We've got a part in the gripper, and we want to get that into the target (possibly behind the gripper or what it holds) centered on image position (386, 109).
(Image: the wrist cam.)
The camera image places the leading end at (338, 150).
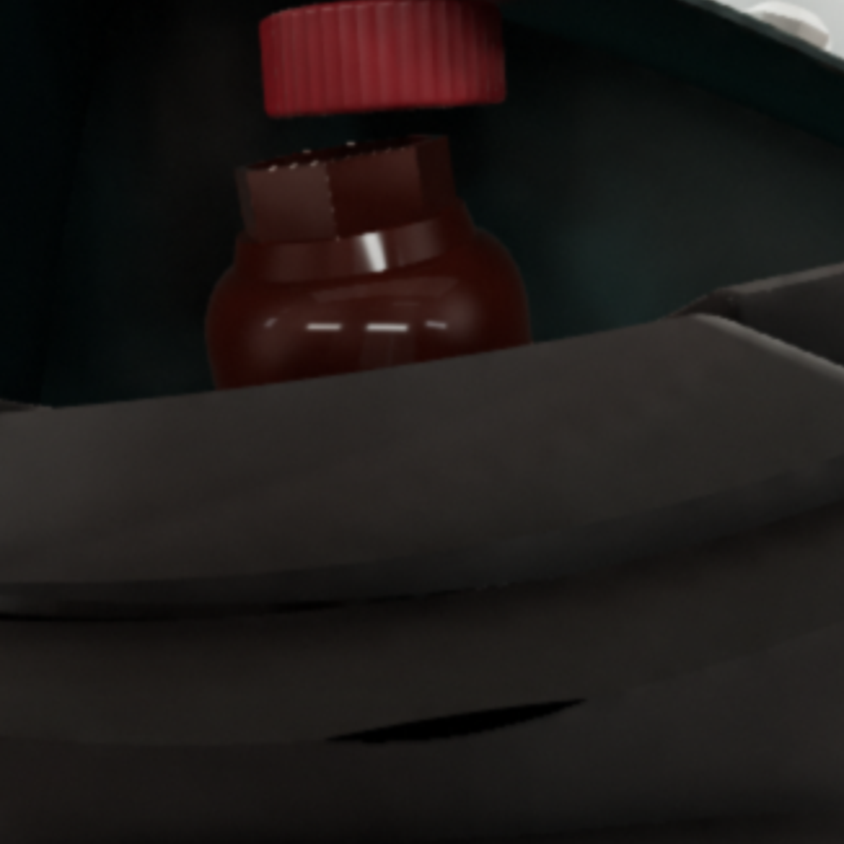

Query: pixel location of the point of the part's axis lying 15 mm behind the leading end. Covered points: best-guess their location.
(355, 259)
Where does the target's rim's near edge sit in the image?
(390, 110)
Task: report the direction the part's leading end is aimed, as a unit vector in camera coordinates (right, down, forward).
[-0.15, -0.97, -0.18]
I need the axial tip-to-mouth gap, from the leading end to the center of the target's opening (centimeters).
0.5 cm
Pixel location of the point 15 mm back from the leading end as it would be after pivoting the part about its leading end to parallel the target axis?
(346, 260)
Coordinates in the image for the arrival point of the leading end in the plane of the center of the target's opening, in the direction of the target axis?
(335, 113)
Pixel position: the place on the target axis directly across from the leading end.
(388, 143)
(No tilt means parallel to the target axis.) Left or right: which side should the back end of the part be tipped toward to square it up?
Left
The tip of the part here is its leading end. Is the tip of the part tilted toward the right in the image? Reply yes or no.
no
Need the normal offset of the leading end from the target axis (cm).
1.1 cm
